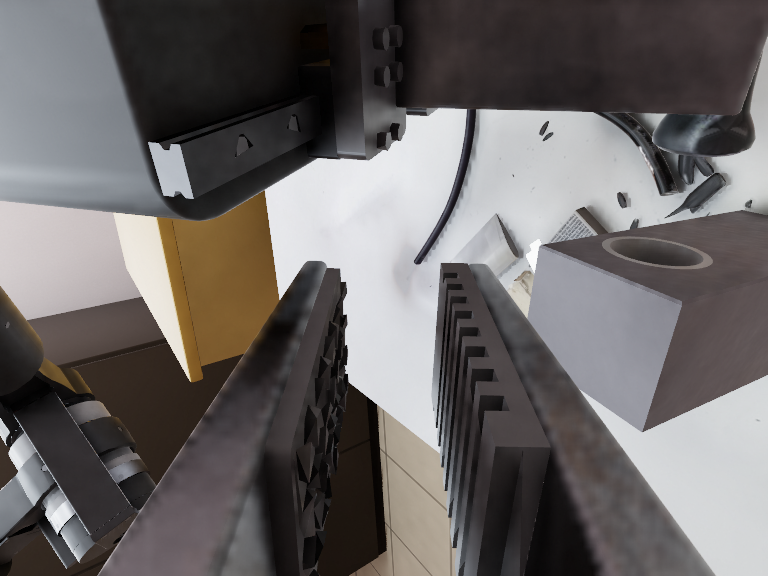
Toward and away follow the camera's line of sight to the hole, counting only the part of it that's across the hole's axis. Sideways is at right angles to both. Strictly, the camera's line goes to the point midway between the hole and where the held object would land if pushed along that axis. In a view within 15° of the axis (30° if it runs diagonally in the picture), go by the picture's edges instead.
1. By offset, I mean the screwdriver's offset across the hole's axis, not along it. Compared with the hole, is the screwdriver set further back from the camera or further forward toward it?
Further back

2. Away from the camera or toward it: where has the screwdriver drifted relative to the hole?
Away from it

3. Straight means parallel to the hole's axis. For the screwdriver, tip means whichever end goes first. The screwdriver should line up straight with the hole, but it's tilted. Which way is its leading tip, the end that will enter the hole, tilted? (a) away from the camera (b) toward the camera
a

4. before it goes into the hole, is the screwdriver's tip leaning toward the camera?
no

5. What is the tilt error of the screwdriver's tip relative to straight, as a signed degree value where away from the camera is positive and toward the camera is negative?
+8.4°

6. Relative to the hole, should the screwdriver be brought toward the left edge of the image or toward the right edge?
It should be brought toward the left edge.
